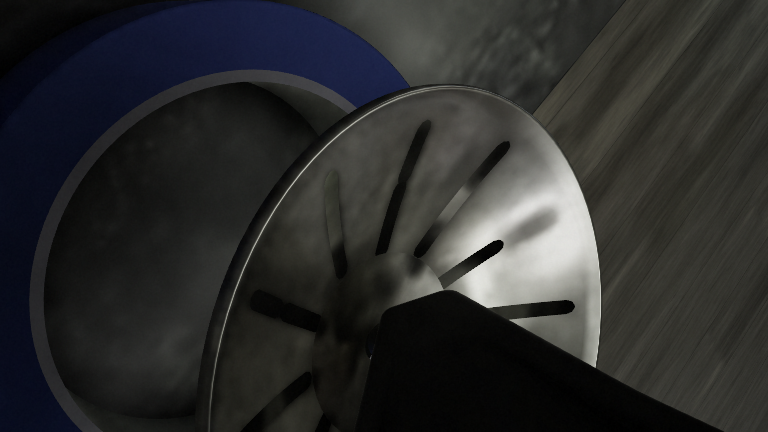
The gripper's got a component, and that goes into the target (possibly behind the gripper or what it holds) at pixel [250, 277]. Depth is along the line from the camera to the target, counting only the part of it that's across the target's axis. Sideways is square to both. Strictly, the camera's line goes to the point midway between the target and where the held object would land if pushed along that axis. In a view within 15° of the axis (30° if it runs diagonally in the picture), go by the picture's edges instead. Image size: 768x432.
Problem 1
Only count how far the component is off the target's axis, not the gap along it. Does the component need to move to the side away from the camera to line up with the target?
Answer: No
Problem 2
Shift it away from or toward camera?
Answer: Toward
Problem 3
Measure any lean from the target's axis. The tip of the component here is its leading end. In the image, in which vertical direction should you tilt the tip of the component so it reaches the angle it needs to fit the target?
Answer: Up
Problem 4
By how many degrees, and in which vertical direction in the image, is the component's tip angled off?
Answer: 7.0° down
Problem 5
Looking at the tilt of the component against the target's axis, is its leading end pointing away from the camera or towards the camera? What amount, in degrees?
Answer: Towards, 1.9°
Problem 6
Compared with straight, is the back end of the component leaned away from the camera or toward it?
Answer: Away from the camera
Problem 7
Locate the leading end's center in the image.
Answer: [377, 341]
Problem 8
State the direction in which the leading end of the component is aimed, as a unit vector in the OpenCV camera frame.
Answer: [-0.68, -0.11, 0.72]
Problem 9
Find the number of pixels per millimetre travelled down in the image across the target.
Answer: 5.1
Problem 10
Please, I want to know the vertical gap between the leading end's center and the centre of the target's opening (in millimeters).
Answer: 36.6 mm
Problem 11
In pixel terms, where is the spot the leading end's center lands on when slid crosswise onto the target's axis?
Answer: [358, 336]
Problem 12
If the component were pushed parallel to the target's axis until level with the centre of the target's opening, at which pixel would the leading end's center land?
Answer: [267, 281]
